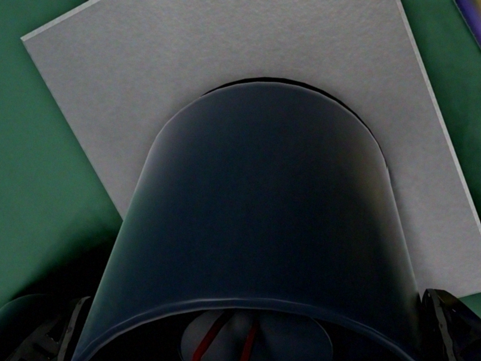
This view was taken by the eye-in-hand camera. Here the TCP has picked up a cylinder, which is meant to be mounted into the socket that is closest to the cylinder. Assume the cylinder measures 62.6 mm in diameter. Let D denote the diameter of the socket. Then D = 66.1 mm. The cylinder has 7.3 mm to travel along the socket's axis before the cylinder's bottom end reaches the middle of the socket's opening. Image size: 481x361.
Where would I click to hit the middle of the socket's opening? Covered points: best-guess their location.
(268, 194)
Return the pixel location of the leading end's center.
(264, 187)
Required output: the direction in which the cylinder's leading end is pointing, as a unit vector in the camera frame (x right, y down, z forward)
[0.07, -0.58, 0.81]
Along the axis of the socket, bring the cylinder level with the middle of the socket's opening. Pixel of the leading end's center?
(268, 176)
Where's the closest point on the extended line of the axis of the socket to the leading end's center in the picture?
(264, 205)
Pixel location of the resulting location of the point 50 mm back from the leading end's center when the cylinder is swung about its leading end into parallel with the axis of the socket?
(223, 293)
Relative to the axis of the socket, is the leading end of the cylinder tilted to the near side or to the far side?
Near side
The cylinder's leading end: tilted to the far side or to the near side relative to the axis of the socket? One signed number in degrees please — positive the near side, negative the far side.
10
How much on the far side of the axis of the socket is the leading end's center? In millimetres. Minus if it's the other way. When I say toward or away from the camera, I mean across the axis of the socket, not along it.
-5
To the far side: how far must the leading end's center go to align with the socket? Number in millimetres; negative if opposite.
5
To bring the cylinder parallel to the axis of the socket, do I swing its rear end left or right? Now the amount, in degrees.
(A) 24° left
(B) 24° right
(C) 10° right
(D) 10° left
D
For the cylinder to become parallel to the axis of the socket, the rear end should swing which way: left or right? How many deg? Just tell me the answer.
Left, 10°
